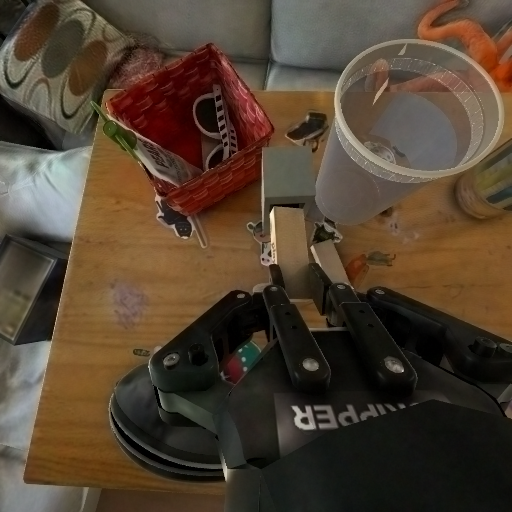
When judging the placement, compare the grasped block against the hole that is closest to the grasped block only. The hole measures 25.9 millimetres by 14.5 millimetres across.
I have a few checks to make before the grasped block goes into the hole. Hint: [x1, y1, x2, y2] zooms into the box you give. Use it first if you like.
[170, 140, 350, 320]
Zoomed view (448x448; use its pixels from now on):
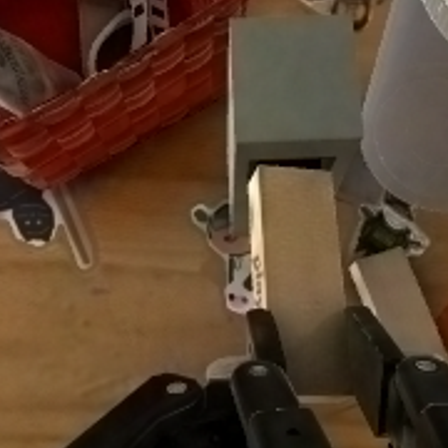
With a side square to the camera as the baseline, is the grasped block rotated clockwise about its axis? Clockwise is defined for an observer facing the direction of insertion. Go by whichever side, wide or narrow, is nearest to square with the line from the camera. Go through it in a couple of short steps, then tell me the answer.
Across its leading end, its midline runs from (252, 175) to (324, 181)
Square to the camera, that would run from (251, 182) to (326, 174)
So it's rolled about 20° clockwise
Answer: Yes
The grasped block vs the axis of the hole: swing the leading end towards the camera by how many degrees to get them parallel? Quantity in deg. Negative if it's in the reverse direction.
8
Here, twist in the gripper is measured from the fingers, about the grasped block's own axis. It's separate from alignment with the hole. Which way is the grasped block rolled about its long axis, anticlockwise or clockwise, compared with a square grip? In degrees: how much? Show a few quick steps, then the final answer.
Across its leading end, its midline runs from (252, 175) to (324, 181)
Square in the fingers, that would run from (251, 178) to (326, 177)
So it's rolled about 10° clockwise
Answer: Clockwise, 10°
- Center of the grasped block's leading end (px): (288, 178)
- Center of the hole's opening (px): (290, 168)
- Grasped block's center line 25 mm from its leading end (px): (294, 245)
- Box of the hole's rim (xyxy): [253, 158, 329, 177]
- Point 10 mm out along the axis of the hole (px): (291, 194)
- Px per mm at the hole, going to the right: 2.8
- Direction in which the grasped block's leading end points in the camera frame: [-0.02, -0.94, 0.34]
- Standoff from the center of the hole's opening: 10.2 mm
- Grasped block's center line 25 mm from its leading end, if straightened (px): (293, 249)
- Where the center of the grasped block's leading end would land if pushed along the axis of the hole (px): (287, 150)
